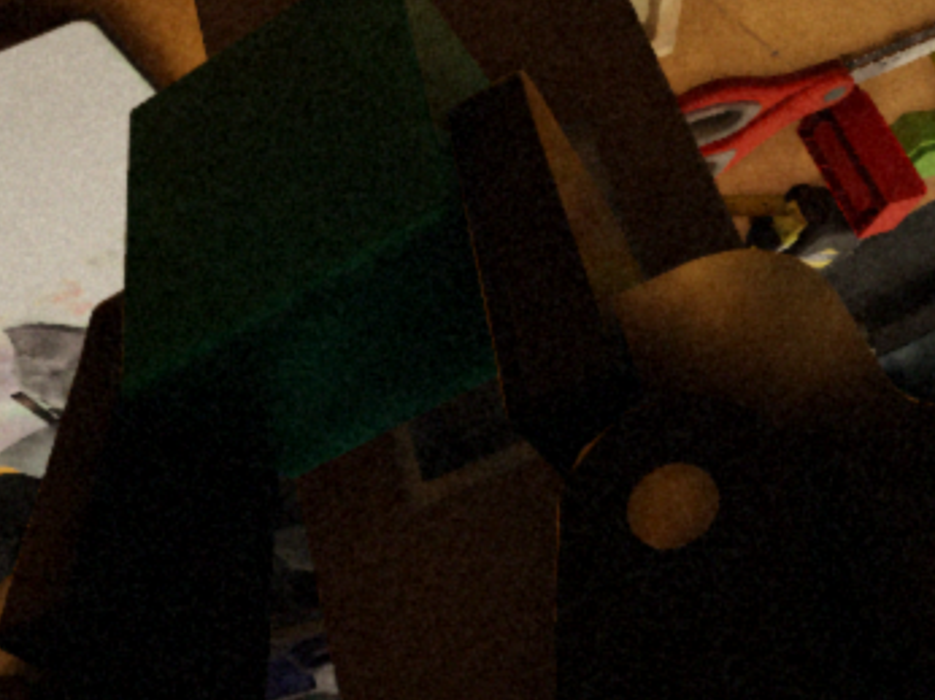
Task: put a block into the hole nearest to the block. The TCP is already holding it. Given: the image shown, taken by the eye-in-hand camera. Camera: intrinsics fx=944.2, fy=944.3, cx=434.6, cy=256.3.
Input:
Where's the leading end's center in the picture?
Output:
(401, 277)

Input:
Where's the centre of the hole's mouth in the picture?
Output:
(500, 307)

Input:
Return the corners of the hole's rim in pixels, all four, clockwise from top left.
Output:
(357, 239), (573, 143), (671, 390), (422, 481)

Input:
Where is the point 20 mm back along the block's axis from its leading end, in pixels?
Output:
(284, 178)

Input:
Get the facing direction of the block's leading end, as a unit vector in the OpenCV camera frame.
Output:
[0.49, 0.45, 0.75]

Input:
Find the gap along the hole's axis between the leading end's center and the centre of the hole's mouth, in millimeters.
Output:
25.7 mm

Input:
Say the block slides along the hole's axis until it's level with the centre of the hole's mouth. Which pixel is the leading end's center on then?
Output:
(479, 337)

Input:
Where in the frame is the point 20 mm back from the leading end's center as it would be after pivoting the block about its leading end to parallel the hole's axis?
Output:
(310, 206)

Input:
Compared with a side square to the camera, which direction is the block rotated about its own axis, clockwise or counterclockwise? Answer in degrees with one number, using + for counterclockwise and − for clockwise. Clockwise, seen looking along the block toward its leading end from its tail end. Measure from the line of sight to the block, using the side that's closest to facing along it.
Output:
-31

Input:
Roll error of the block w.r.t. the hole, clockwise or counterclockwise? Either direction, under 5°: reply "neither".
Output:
neither

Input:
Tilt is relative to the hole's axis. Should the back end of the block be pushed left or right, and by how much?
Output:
Right, 9°

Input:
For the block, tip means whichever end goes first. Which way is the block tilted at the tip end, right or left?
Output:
Right

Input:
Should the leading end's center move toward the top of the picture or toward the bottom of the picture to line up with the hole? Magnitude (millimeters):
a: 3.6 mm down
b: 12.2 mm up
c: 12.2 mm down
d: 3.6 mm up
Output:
d

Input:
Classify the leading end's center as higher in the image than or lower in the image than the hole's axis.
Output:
lower

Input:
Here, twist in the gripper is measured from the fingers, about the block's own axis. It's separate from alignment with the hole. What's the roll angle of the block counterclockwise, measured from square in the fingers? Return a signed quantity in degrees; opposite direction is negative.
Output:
-1

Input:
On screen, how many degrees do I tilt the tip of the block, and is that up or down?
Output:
10°, up
